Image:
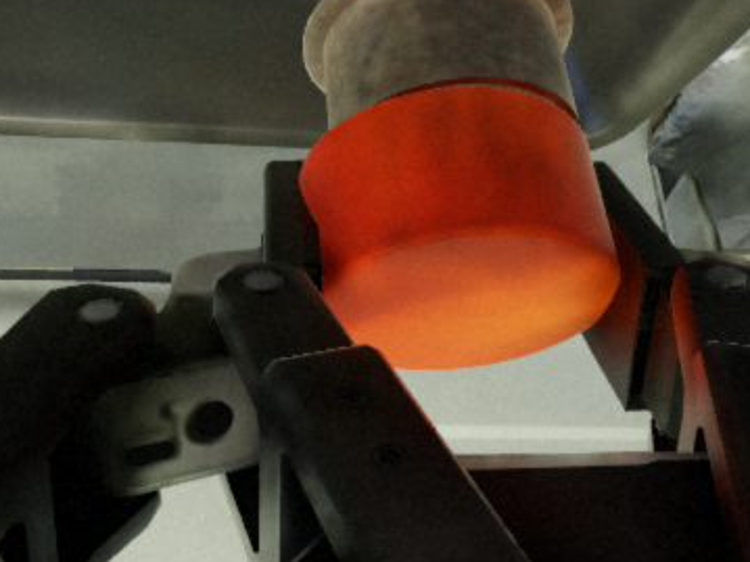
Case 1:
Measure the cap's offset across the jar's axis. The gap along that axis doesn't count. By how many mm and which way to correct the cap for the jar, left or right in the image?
2.6 mm right

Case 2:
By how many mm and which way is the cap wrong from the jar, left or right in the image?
2.6 mm left

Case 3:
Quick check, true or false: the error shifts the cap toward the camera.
True

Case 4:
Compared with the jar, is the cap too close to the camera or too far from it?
Too close
